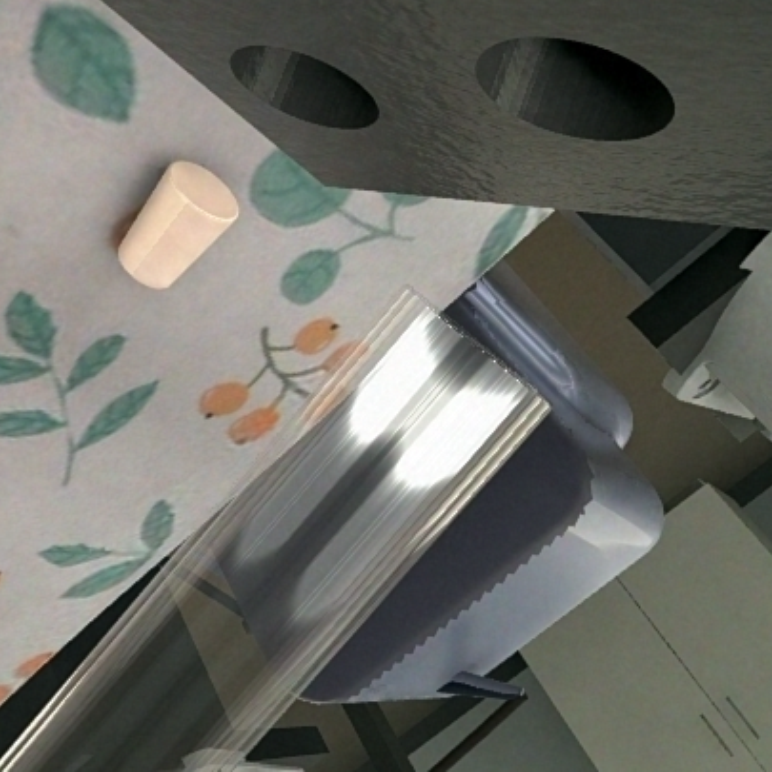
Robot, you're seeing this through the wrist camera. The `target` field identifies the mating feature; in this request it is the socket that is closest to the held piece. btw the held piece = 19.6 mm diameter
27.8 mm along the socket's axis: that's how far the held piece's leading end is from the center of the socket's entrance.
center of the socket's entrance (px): (571, 92)
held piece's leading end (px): (478, 342)
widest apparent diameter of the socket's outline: 204 px
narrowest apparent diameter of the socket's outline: 94 px
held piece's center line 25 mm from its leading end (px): (322, 523)
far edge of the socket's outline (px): (557, 133)
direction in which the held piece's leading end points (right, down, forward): [0.64, -0.77, -0.10]
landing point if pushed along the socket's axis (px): (561, 103)
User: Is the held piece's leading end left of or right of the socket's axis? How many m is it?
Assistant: left, 0.0006 m
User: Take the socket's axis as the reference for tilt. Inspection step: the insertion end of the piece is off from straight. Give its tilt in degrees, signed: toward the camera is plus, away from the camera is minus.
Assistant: 11°
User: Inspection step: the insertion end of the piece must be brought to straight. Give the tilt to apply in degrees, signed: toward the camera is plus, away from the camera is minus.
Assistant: -11°
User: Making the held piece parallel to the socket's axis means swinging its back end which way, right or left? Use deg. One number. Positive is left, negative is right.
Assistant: -21
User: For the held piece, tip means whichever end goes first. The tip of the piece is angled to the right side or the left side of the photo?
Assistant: It is angled to the right side.
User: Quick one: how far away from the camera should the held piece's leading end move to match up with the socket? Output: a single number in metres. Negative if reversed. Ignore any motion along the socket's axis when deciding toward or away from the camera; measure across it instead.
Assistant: -0.0030
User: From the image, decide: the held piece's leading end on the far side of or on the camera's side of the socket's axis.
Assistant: far side
